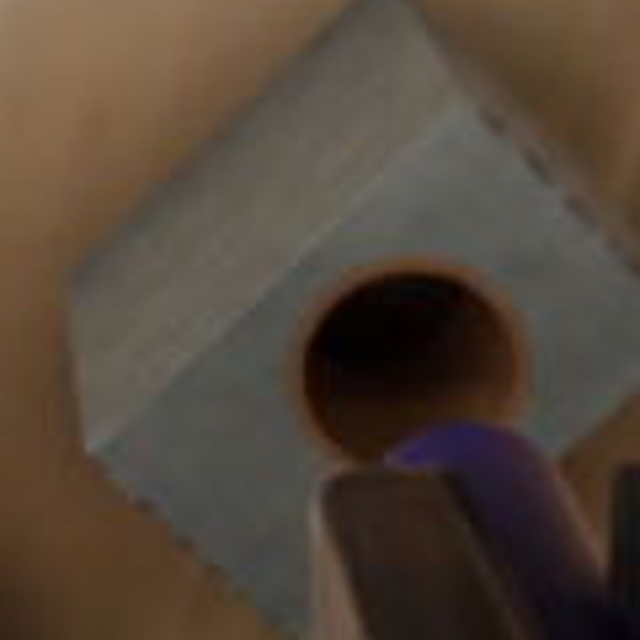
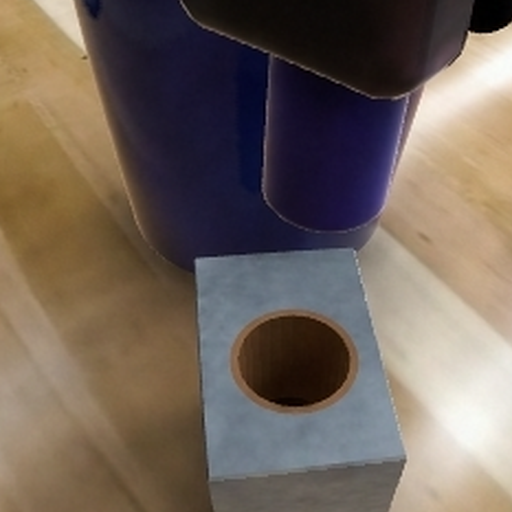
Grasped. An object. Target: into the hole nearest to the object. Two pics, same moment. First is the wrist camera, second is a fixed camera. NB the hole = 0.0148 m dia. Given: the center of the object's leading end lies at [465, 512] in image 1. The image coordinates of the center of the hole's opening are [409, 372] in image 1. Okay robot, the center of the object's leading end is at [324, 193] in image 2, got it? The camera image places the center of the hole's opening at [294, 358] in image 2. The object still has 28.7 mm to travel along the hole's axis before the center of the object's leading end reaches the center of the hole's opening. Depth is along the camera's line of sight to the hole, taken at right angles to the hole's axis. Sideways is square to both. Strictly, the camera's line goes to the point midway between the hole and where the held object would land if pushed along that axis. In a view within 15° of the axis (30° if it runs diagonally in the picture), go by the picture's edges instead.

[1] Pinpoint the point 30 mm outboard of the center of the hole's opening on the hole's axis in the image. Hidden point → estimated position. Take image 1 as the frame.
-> [482, 548]

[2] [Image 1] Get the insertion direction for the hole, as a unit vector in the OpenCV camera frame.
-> [0.00, -0.30, 0.95]

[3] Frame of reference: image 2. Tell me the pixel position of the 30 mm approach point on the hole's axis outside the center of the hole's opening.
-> [305, 179]

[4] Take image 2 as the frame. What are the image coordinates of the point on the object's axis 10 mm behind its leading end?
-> [335, 109]

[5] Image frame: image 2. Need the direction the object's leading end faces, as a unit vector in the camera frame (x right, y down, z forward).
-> [-0.15, 0.60, 0.78]

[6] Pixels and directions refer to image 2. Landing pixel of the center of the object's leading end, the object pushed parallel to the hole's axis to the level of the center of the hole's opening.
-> [309, 361]

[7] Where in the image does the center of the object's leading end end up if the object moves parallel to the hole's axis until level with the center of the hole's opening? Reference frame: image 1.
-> [396, 347]

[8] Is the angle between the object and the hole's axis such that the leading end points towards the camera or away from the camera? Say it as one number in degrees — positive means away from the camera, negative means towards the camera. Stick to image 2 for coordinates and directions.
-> -0.3

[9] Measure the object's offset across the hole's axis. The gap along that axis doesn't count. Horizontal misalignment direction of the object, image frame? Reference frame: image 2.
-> right

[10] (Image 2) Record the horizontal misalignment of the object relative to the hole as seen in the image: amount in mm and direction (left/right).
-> 2.0 mm right

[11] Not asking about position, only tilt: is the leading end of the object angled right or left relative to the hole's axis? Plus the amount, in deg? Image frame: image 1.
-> 0.6° right

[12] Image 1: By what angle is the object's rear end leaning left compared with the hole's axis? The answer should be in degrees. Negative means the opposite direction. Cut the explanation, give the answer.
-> 0.6

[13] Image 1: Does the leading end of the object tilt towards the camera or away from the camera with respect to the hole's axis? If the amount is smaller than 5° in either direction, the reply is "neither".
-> neither
